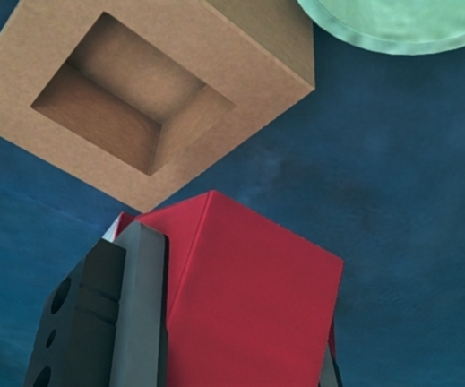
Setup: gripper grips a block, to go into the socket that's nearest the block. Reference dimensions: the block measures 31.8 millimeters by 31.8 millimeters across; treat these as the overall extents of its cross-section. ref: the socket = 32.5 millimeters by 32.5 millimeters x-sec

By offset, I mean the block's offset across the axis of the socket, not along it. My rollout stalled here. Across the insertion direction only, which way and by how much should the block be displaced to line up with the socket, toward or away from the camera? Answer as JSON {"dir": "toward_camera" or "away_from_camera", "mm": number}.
{"dir": "toward_camera", "mm": 8.8}
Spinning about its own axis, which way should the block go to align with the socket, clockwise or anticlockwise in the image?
It should go clockwise.
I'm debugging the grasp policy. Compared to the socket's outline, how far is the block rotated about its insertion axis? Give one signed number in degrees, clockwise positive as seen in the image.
-3°
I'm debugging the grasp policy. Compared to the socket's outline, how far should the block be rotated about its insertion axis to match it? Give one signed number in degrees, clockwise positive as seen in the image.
3°
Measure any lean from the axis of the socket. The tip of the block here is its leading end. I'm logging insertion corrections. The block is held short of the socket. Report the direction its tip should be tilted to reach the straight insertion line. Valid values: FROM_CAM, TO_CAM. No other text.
FROM_CAM
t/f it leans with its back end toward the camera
false
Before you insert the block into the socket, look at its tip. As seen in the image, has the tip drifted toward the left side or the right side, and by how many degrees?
The right side, 9 degrees
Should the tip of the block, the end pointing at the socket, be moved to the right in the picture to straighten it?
No
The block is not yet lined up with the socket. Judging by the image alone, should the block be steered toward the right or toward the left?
Toward the left
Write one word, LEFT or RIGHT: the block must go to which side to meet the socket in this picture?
LEFT
